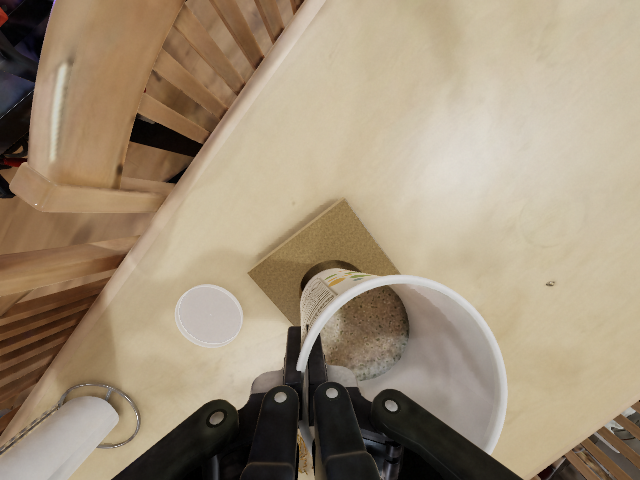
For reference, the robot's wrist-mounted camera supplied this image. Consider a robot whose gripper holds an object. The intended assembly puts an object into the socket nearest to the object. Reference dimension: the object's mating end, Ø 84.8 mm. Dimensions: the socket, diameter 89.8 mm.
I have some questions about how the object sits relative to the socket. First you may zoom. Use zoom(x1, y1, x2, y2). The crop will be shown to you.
zoom(180, 150, 510, 480)
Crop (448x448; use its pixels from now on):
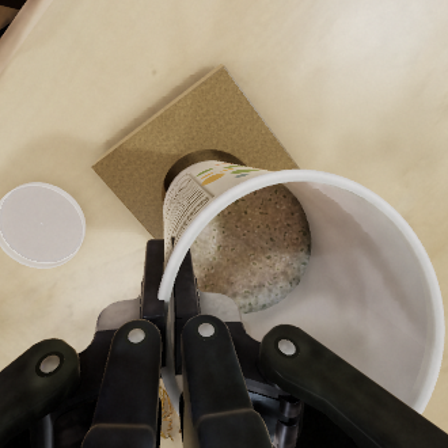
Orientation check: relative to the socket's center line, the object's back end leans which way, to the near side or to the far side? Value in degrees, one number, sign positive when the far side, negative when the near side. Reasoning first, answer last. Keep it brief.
Leading end at [212, 210]
50 mm back along its center line: [224, 224]
If it were straight, that would be at [218, 246]
The difference has a component of 18.6 px to the near side
At about 1.31 px/mm, that's 18.6 / 1.31 = 14.2 mm
Its back end leans asin(14.2 / 50) = 16° that way, so its leading end points to the far side
Answer: -16
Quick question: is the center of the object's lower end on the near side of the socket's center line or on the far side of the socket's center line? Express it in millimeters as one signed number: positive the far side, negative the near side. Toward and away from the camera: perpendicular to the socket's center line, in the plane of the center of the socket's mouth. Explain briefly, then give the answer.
Leading end at [212, 210], socket at [209, 195]
Gap along the axis ≈ 27.0 mm
Pushed straight in, it lands at [210, 196]
Its miss has a component of 1.2 px to the far side
Scale that way ≈ 1.0 px/mm
Offset = 1.2 / 1.0 = 1.2 mm
Answer: 1.2
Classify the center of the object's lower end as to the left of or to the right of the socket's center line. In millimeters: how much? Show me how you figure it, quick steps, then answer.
Leading end at [212, 210], socket at [209, 195]
Gap along the axis ≈ 27.0 mm
Pushed straight in, it lands at [210, 196]
Its miss has a component of 1.2 px right
Scale that way ≈ 1.08 px/mm
Offset = 1.2 / 1.08 = 1.1 mm
Answer: Right, 1.1 mm
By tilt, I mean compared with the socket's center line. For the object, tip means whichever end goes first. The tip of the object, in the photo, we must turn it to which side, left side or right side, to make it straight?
right
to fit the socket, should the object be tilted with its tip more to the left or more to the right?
right
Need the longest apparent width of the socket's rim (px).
95 px
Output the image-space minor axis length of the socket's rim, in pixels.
89 px
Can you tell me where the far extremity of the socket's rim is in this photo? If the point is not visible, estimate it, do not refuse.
[215, 238]
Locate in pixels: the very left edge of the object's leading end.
[162, 219]
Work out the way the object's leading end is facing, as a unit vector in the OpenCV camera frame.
[-0.08, 0.09, 0.99]
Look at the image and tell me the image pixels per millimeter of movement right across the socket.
1.1
